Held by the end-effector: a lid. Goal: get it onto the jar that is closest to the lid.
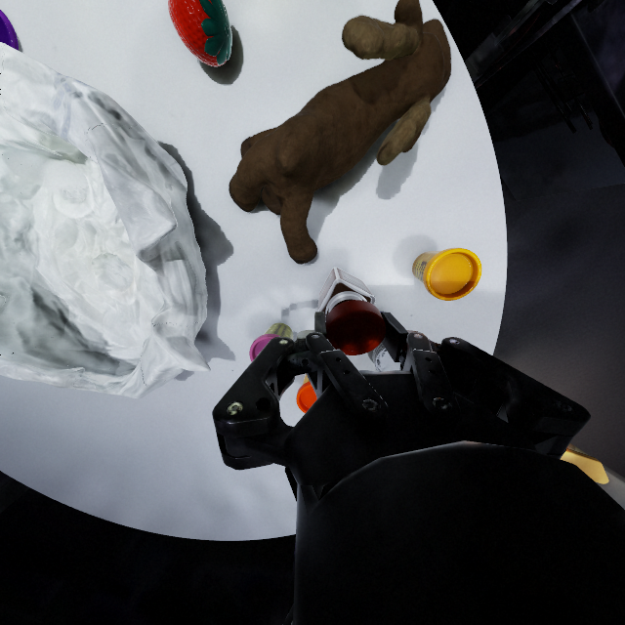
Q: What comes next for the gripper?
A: Swing the lid's tail end 16° nearer to the camera, pivoting on its leading end. Move the lid 1.6 mm to the left and 1.5 mm nearer to the camera. Then slide it straight on.
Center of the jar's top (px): (349, 318)
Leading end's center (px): (352, 323)
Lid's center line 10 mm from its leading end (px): (355, 332)
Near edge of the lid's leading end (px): (346, 301)
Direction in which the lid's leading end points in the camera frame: [-0.02, -0.59, 0.81]
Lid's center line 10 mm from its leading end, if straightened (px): (354, 328)
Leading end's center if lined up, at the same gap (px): (350, 322)
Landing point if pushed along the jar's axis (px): (351, 319)
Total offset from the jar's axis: 2.2 mm
